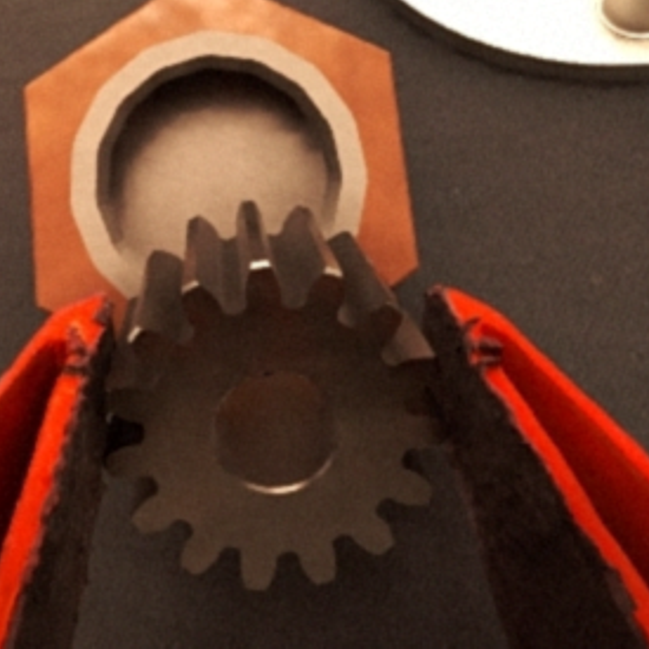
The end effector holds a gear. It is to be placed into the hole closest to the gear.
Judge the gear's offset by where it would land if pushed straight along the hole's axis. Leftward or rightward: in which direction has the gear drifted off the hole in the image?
Rightward
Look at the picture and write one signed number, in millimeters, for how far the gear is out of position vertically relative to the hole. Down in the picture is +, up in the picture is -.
+24.1 mm
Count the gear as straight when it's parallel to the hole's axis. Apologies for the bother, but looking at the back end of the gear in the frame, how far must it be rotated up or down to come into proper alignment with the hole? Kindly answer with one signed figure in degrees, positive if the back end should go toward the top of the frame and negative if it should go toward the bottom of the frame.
+14.3°
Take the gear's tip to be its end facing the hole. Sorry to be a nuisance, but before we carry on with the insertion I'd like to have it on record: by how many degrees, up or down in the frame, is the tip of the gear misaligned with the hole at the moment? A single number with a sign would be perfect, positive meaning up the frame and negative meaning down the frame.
+14.3°
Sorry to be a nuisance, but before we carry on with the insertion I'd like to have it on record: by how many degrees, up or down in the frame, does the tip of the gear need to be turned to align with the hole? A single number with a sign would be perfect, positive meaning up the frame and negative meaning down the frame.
-14.3°
